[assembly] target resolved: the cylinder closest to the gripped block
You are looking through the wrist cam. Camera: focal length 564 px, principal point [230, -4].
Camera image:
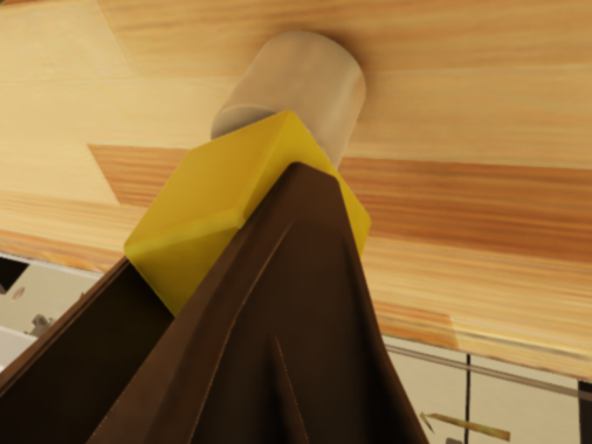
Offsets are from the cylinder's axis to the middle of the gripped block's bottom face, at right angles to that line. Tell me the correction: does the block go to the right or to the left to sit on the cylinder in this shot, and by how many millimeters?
To the left, 4.0 millimeters

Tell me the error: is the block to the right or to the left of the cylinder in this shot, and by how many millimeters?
To the right, 4.0 millimeters

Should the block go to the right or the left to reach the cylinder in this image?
The left

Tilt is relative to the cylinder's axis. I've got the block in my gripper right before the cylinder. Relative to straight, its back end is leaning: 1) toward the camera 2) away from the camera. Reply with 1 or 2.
1
